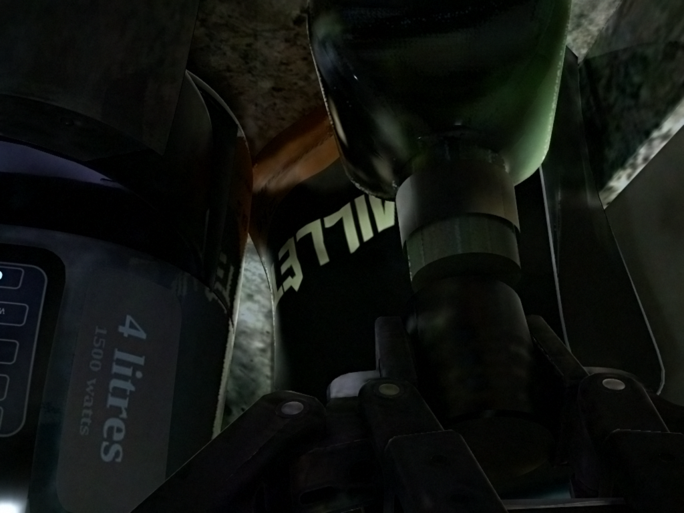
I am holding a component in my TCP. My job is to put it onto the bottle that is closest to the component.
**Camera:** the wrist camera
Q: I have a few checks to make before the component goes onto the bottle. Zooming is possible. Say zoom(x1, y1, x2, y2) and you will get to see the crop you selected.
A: zoom(340, 213, 640, 513)
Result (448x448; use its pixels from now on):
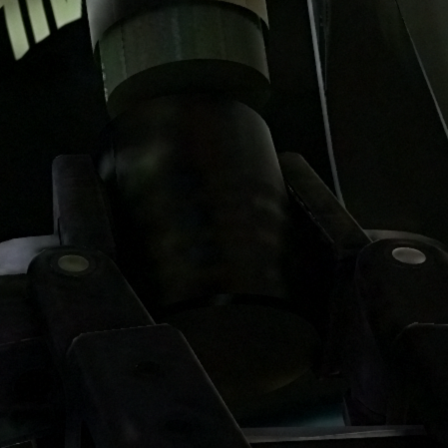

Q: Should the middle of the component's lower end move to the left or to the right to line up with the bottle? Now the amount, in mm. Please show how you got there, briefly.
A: Leading end at [179, 155], bottle at [188, 100]
Gap along the axis ≈ 7.2 mm
Pushed straight on, it lands at [175, 117]
Its miss has a component of 15.0 px to the left
Scale that way ≈ 5.92 px/mm
Offset = 15.0 / 5.92 = 2.5 mm
Final answer: 2.5 mm right

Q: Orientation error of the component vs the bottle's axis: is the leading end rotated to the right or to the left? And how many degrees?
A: 3° left

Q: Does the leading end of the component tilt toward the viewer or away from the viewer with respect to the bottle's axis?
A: away

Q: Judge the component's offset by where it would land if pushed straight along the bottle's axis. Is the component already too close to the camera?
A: No

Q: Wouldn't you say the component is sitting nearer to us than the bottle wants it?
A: No

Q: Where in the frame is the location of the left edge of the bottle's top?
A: [106, 110]

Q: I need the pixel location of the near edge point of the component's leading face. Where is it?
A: [170, 94]

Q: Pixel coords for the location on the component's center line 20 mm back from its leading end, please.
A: [198, 254]

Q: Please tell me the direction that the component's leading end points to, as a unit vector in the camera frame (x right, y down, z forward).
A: [-0.01, -0.71, 0.71]

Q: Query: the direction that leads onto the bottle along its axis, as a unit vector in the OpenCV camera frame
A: [-0.02, -0.86, 0.51]
